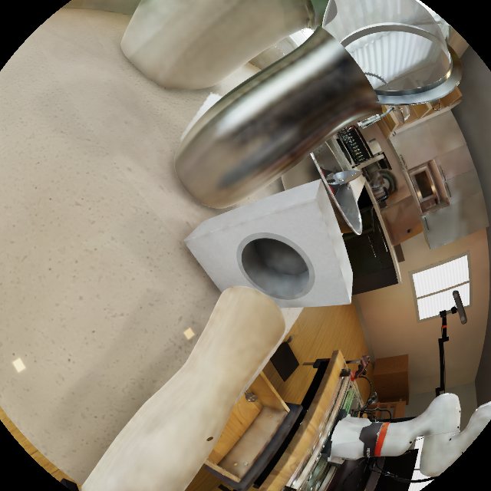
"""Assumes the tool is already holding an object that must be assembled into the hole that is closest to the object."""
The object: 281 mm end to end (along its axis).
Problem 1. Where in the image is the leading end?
(255, 309)

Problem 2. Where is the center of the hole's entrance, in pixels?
(274, 270)

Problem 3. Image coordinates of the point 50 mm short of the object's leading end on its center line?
(211, 381)

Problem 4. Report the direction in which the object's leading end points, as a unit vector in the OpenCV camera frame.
[0.46, -0.57, 0.69]

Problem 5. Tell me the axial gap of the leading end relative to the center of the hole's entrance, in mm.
19.5 mm

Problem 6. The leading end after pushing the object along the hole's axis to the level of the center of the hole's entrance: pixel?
(266, 286)

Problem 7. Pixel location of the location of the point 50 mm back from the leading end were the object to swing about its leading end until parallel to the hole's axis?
(216, 383)

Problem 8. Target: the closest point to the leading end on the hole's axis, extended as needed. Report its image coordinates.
(263, 294)

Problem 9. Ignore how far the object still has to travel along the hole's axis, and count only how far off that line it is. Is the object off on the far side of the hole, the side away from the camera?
Yes

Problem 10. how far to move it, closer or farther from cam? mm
closer, 16.9 mm

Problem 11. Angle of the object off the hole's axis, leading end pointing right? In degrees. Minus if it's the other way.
3.4

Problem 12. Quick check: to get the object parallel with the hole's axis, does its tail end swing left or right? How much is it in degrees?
right, 3.4°

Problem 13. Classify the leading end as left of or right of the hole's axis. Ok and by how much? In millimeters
left, 0.1 mm

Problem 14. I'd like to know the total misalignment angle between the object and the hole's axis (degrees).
3.4°
